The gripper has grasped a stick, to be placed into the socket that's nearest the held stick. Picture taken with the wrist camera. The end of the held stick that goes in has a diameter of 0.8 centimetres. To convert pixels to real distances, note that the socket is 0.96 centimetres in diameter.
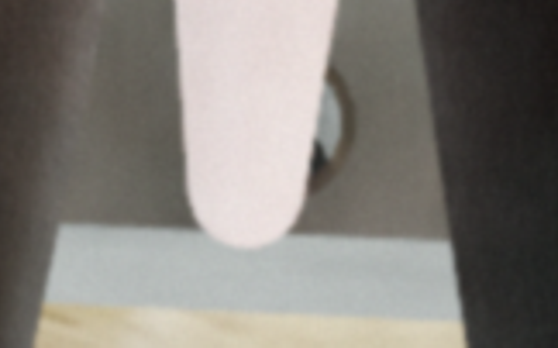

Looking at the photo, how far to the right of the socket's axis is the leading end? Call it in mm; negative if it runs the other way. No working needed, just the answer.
-2
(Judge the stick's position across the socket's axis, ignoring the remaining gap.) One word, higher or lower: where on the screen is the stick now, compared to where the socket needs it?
lower
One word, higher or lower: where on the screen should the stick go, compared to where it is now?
higher
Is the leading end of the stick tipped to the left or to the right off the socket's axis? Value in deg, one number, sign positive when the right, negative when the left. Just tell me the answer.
0
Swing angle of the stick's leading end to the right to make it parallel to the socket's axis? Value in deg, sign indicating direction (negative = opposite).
0
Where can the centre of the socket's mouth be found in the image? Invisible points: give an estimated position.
[274, 121]
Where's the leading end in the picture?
[245, 194]
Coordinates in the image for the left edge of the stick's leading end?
[189, 194]
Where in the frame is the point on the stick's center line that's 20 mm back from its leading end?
[249, 131]
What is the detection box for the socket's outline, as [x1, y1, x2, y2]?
[208, 56, 340, 187]
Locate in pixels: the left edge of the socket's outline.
[207, 121]
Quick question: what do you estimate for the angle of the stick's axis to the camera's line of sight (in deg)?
11
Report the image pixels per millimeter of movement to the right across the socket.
13.7
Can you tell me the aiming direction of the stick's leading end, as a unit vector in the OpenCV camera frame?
[0.03, 0.39, 0.92]
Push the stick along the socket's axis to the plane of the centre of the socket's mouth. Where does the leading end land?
[245, 214]
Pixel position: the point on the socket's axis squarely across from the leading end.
[275, 97]
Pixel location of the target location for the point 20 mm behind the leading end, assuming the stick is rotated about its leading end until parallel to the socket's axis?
[247, 130]
